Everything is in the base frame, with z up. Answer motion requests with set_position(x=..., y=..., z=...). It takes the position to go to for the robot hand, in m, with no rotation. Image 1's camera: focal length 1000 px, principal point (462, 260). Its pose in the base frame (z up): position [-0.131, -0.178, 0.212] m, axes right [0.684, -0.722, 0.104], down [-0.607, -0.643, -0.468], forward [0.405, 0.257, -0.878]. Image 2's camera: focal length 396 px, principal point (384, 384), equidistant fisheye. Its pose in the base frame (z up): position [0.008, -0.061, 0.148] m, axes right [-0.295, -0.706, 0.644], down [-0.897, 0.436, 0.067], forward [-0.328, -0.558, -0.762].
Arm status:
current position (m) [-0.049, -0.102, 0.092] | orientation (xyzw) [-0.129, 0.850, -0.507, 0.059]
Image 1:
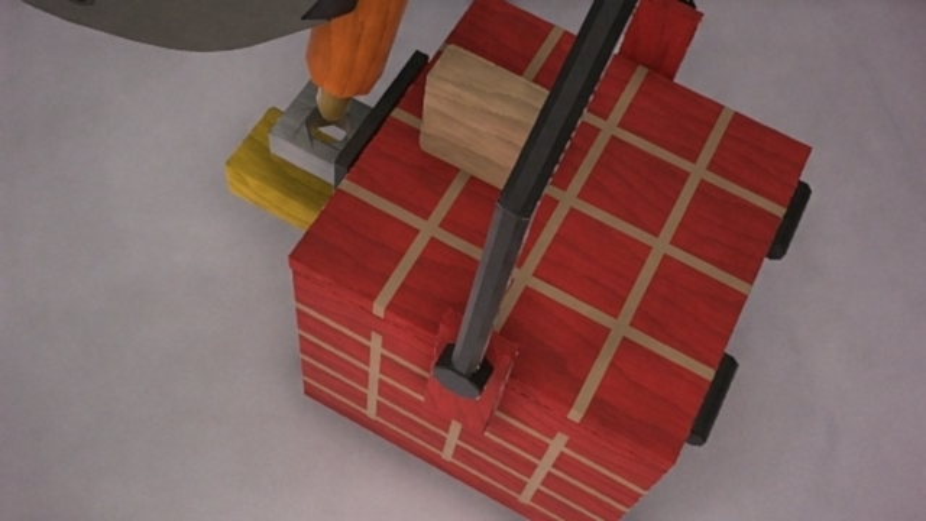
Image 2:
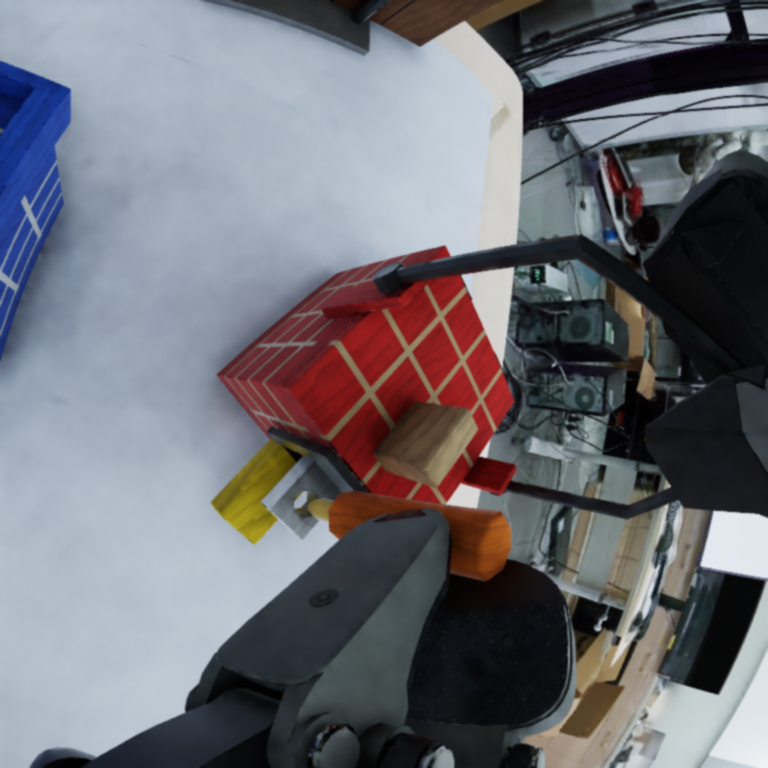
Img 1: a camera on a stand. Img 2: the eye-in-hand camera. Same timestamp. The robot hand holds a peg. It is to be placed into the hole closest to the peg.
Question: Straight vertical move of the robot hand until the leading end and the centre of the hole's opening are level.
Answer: set_position(x=-0.049, y=-0.102, z=0.089)

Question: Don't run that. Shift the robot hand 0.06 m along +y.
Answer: set_position(x=-0.049, y=-0.042, z=0.092)
